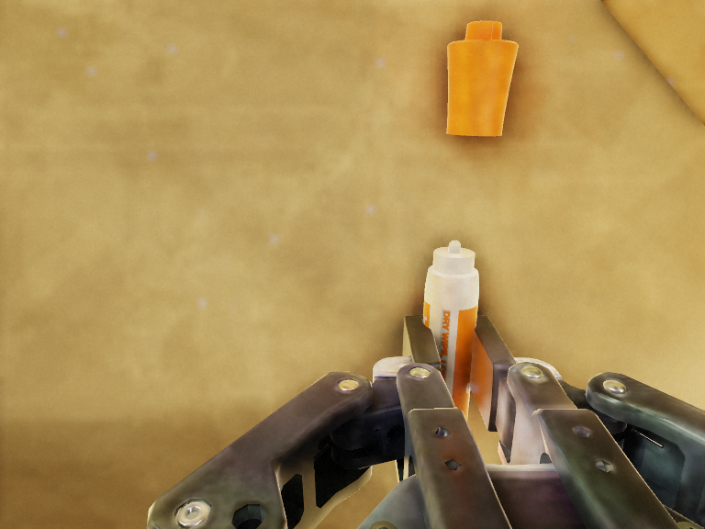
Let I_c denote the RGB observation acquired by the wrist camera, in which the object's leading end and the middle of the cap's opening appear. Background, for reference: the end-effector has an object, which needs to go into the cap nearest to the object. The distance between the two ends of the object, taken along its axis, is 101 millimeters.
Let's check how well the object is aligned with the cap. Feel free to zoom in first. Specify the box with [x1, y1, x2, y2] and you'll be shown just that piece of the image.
[290, 70, 640, 420]
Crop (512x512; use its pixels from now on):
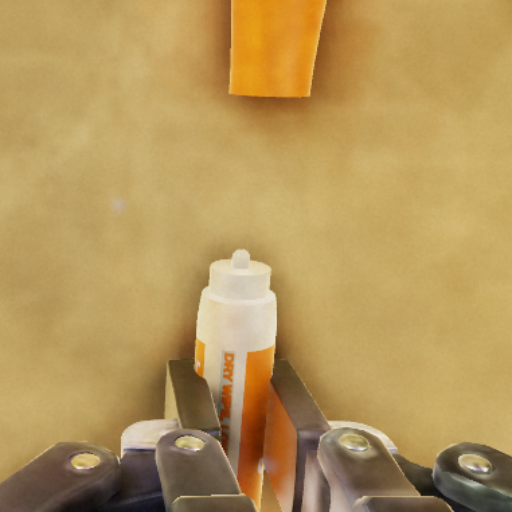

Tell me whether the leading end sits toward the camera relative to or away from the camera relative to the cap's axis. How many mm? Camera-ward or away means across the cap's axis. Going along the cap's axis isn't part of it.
Unclear from this view: probably between 13.0 mm toward and 5.0 mm away. I'd look again from closer, or from another side.

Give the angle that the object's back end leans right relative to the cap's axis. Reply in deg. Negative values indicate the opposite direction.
1

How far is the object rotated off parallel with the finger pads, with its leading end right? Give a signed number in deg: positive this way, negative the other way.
0
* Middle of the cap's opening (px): (268, 94)
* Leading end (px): (241, 249)
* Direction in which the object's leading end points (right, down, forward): [0.01, -0.95, -0.31]

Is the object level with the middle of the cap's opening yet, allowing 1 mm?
No
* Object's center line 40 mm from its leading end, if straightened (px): (226, 416)
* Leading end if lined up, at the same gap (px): (253, 250)
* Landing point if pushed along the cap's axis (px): (256, 93)
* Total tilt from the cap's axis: 1 deg
